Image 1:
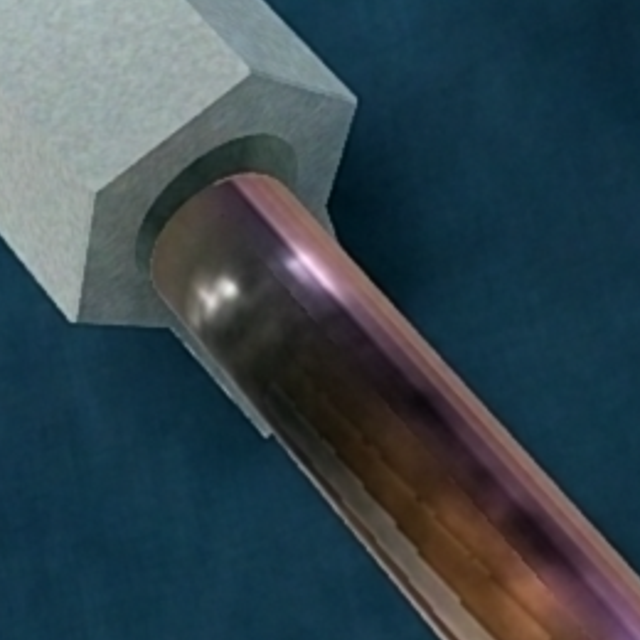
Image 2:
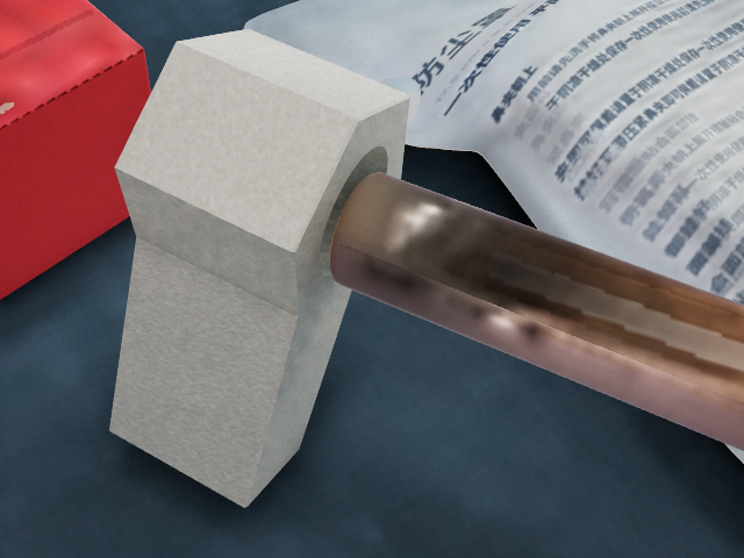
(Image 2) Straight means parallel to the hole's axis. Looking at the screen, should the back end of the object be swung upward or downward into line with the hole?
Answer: downward
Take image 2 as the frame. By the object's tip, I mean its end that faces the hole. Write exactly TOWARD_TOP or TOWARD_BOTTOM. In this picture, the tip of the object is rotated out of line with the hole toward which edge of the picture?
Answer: TOWARD_BOTTOM
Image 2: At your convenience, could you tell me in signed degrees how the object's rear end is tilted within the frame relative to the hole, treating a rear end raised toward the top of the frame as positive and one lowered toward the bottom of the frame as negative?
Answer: +3°
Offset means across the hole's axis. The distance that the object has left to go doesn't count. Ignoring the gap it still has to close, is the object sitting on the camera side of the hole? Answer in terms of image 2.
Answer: Yes
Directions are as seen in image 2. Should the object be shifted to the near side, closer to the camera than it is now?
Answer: No
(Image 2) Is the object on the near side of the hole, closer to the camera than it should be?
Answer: Yes
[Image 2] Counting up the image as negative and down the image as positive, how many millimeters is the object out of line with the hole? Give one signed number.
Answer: +2.7 mm
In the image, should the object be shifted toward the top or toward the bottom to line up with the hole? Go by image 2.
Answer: Toward the top
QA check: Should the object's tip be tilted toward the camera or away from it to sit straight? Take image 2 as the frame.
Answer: The tip should be tilted 2° toward the camera.
